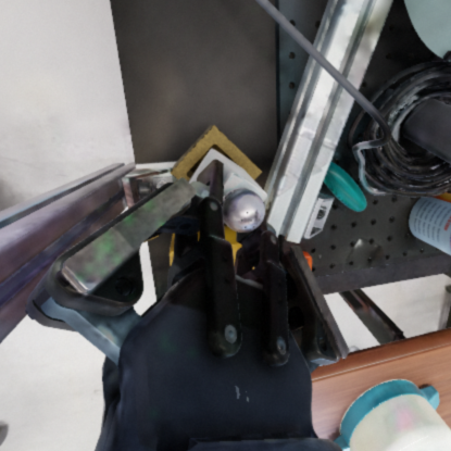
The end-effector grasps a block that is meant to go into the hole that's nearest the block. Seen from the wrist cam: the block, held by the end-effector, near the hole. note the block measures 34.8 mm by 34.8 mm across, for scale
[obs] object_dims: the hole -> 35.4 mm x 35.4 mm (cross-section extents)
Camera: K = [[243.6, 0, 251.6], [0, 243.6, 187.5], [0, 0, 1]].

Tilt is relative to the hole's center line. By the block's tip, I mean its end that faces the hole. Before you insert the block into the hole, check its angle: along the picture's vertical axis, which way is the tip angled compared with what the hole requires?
Up
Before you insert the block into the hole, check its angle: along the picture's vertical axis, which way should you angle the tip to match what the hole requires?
Down
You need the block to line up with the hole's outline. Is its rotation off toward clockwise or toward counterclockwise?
It's off toward counterclockwise.
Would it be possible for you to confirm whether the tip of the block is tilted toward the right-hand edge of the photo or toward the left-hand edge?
It is tilted toward the left-hand edge.
